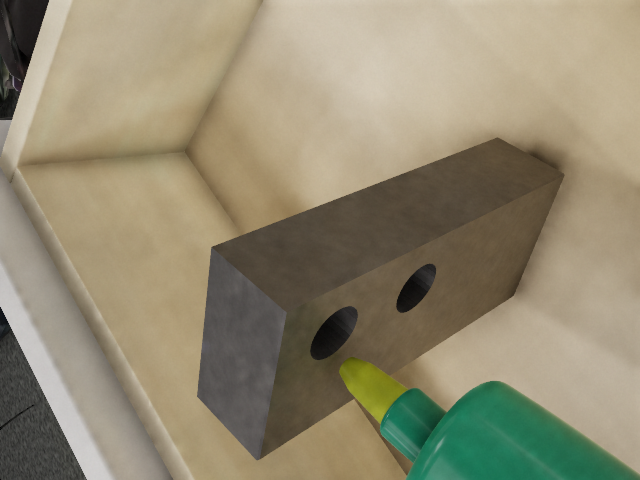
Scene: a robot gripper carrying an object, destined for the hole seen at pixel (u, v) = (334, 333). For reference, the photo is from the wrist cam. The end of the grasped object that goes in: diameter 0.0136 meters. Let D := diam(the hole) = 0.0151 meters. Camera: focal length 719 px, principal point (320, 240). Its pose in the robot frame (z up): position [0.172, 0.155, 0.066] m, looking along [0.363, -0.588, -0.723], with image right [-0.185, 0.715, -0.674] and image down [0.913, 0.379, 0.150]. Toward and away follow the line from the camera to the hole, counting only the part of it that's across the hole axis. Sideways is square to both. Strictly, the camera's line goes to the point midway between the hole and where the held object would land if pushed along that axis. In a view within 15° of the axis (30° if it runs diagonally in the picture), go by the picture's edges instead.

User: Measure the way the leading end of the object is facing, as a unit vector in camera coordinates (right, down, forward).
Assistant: [-0.69, -0.53, 0.49]

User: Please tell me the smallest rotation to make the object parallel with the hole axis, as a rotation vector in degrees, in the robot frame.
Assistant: [2, 0, 1]

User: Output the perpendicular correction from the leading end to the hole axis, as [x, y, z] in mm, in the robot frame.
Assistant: [-9.5, 1.5, 6.0]

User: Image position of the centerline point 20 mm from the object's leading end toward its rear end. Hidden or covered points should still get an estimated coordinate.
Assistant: (408, 419)

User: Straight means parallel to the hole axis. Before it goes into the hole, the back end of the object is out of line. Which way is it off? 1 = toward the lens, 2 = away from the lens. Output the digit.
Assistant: 2

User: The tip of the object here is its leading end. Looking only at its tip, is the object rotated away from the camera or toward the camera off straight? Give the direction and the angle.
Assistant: Toward the camera, 2.5°

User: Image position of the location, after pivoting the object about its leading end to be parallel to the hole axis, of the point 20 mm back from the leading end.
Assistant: (407, 418)

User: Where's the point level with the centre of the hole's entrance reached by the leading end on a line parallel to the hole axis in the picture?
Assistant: (338, 358)

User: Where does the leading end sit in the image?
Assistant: (345, 364)

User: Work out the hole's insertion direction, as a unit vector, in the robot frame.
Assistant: [-0.16, -0.99, 0.00]

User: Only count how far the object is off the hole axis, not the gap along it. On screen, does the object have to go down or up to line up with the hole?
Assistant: Up

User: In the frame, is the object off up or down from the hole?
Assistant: down

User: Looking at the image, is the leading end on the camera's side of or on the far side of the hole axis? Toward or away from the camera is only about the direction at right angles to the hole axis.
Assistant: Far side

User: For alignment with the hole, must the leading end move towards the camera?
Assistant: Yes

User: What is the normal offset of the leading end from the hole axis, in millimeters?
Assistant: 11.3
